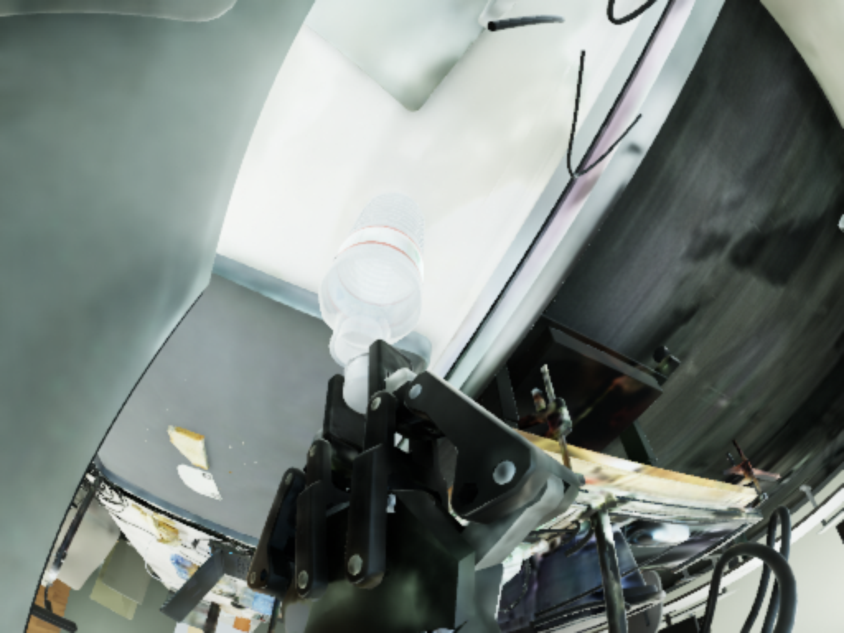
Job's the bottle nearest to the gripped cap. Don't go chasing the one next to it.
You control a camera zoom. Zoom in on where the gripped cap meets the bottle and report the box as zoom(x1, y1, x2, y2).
zoom(320, 270, 490, 440)
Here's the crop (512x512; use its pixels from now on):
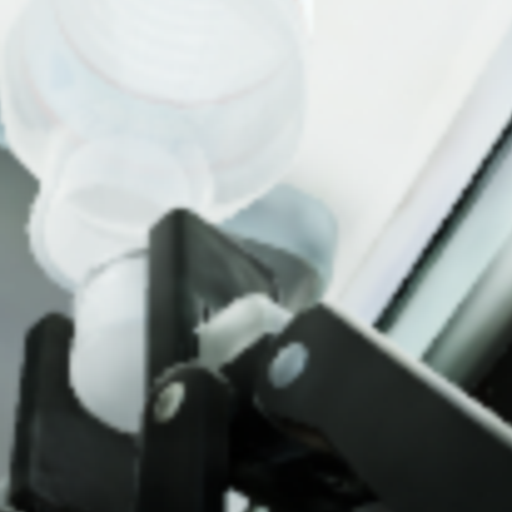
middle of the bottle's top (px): (112, 242)
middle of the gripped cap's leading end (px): (158, 310)
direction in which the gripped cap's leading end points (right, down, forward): [-0.06, -0.52, 0.85]
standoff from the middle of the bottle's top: 3.8 mm
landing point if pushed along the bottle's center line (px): (161, 295)
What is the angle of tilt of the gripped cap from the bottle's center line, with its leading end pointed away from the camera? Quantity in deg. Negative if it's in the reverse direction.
2.8
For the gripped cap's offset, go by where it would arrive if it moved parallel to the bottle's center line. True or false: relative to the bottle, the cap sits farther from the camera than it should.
True
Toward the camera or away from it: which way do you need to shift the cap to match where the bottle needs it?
Toward
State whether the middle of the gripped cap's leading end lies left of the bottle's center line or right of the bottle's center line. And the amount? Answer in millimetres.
right, 9.6 mm
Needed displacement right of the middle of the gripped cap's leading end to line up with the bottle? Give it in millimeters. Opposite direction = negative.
-9.6
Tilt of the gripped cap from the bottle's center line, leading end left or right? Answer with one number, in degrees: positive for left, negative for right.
4.2
